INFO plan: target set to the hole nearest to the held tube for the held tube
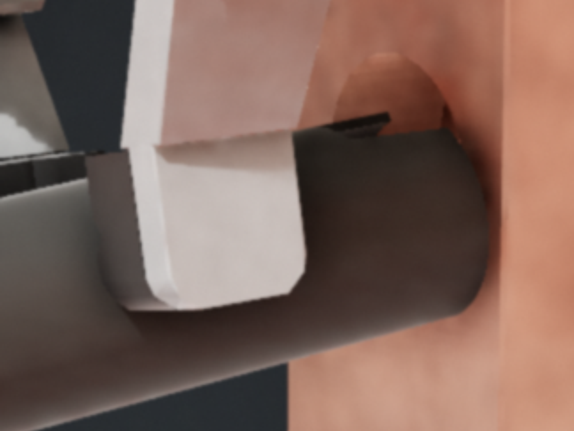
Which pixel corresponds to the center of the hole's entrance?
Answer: (396, 168)
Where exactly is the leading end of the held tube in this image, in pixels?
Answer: (422, 213)
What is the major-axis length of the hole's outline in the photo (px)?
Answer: 232
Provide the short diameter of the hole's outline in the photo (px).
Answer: 131
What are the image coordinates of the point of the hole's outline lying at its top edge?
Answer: (379, 53)
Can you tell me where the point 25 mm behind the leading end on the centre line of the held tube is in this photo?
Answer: (251, 255)
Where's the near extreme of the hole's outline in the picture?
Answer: (463, 157)
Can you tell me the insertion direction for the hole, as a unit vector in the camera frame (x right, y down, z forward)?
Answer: [0.79, -0.12, 0.60]
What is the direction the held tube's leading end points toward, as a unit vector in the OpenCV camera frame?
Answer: [0.77, -0.20, 0.60]
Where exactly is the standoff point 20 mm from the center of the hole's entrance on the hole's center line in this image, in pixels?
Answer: (258, 187)
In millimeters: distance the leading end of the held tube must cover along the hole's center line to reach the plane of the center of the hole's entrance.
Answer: 1.2 mm
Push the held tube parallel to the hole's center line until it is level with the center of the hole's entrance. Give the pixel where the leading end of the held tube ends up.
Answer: (430, 211)
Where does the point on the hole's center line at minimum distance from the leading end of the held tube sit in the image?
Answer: (388, 169)
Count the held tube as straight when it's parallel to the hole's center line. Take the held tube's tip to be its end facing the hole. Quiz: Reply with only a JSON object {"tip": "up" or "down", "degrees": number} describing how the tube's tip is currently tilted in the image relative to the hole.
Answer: {"tip": "up", "degrees": 5}
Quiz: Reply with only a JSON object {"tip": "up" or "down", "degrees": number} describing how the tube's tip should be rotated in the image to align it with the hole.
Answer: {"tip": "down", "degrees": 5}
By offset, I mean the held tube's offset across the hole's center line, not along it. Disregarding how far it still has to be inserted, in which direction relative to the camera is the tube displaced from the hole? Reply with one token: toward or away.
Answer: toward
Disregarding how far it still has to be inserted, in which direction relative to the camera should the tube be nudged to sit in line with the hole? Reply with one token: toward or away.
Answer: away
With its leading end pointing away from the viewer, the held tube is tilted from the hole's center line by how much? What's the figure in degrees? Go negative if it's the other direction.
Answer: 0
